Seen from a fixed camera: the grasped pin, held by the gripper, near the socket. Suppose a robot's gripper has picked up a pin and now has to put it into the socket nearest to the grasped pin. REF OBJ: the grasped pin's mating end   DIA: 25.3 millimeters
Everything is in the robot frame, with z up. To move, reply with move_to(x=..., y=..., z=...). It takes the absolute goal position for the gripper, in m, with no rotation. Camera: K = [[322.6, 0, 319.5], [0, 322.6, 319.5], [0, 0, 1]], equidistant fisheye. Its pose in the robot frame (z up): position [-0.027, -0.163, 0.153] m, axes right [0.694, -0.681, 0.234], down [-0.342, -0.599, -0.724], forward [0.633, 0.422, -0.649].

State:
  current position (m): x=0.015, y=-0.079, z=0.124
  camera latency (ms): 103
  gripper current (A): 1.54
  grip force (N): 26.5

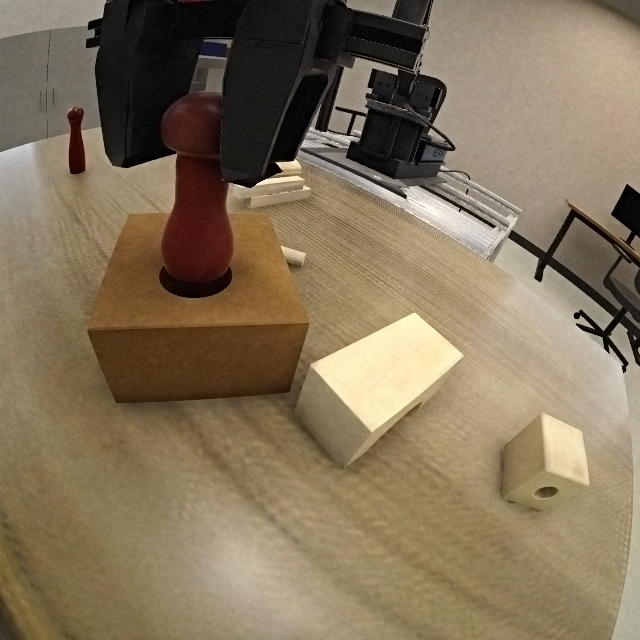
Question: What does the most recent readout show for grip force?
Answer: 26.5 N
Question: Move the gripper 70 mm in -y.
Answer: move_to(x=0.015, y=-0.149, z=0.124)
